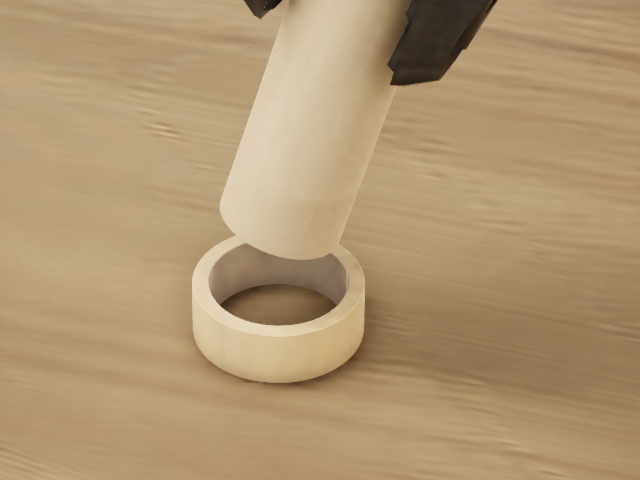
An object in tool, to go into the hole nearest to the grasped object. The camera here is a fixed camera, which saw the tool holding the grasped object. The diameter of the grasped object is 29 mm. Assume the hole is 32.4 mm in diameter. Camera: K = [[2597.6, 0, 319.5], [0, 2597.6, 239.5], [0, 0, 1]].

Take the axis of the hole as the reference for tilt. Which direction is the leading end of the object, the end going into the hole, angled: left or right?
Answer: left

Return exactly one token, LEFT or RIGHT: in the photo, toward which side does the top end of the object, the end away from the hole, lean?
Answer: RIGHT

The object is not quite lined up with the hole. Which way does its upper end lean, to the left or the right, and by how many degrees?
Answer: To the right, 16°

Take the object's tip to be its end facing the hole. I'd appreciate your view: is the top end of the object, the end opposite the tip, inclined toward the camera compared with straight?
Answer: No

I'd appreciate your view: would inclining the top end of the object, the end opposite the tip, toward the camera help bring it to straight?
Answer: Yes

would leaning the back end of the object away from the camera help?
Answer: no
